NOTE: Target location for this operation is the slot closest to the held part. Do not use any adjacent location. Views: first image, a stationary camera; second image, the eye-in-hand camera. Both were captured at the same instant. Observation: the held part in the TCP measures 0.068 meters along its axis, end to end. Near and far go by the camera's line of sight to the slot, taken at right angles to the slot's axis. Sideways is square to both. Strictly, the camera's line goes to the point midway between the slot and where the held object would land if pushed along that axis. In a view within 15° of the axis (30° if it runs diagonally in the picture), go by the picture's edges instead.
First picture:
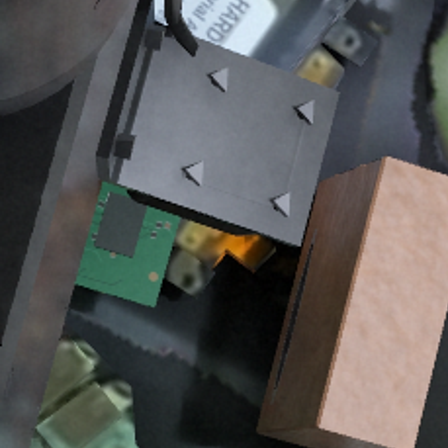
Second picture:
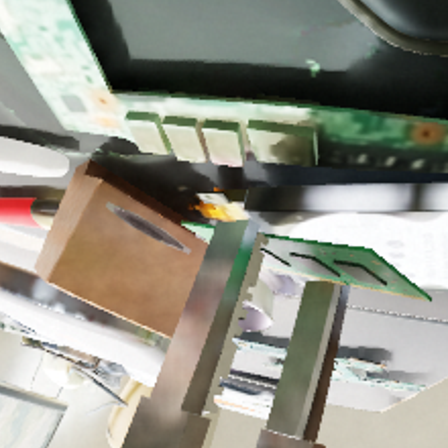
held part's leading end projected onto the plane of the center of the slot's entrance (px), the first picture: (297, 274)
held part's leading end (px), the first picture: (174, 236)
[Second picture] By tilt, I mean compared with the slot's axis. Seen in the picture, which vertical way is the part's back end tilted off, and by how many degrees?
Up, 5°
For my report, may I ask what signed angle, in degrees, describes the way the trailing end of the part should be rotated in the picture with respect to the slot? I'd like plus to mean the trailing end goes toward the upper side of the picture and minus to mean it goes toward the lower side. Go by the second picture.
-5°
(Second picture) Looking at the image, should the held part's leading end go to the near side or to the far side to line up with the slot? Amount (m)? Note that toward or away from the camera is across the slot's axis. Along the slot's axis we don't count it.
0.0099 m to the near side
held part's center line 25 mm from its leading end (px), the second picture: (271, 254)
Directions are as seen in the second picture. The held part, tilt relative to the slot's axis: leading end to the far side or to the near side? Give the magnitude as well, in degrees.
2 degrees to the near side
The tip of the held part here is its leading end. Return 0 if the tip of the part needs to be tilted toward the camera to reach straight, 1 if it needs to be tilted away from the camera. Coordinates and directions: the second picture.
1
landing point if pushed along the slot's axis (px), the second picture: (176, 229)
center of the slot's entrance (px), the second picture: (150, 229)
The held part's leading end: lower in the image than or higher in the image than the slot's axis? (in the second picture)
higher
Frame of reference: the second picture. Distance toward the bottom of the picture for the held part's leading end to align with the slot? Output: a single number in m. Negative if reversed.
0.0034
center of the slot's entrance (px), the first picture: (294, 315)
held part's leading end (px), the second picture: (216, 243)
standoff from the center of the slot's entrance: 0.0268 m
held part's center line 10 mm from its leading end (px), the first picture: (126, 222)
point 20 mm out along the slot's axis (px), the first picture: (201, 288)
